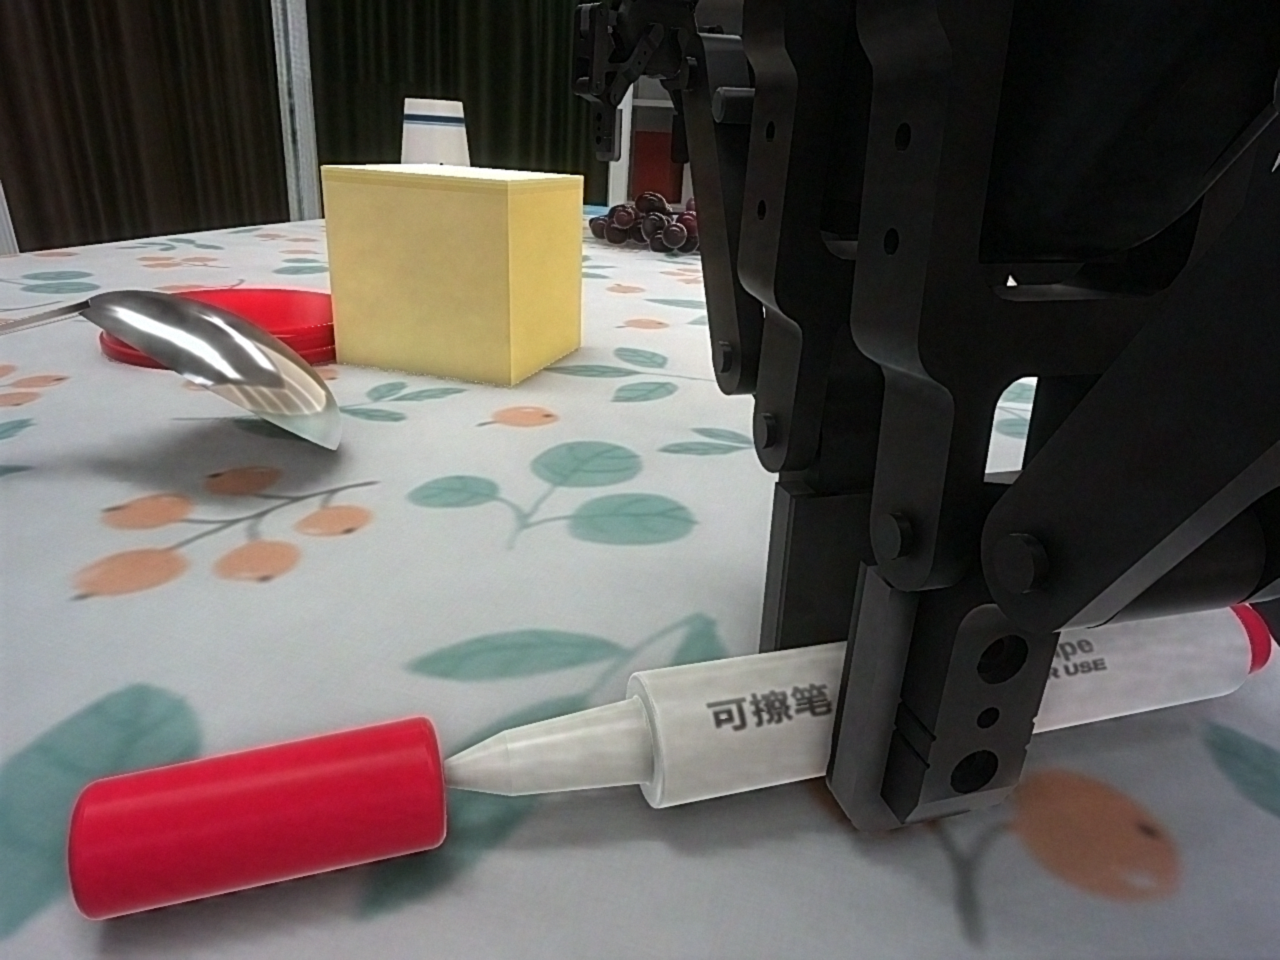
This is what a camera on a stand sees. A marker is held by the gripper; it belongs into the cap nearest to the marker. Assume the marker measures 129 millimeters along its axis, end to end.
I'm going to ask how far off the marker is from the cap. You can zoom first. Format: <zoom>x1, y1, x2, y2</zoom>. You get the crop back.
<zoom>340, 610, 660, 930</zoom>
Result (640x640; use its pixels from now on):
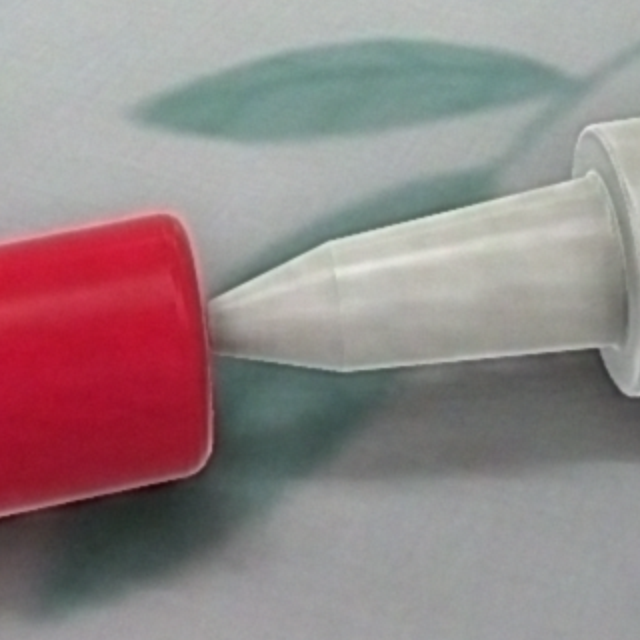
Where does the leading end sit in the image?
[206, 328]
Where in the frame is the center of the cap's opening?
[195, 336]
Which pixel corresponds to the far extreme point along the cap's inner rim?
[187, 338]
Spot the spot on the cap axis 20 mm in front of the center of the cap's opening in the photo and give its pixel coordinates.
[502, 273]
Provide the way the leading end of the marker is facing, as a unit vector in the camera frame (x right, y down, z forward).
[-0.96, 0.09, -0.26]
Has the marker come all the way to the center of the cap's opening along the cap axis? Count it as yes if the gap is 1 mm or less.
yes
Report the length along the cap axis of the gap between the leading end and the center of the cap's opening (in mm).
0.7 mm
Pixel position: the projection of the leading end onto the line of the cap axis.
[207, 334]
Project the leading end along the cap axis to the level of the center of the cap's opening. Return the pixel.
[194, 330]
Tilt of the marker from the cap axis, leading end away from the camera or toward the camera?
away
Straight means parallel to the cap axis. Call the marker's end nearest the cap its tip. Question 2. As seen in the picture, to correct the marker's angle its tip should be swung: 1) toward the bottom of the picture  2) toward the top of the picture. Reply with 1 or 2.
1
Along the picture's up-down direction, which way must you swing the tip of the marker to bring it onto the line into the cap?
Downward
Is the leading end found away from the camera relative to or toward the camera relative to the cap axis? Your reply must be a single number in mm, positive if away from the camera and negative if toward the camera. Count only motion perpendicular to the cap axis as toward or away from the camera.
0.2
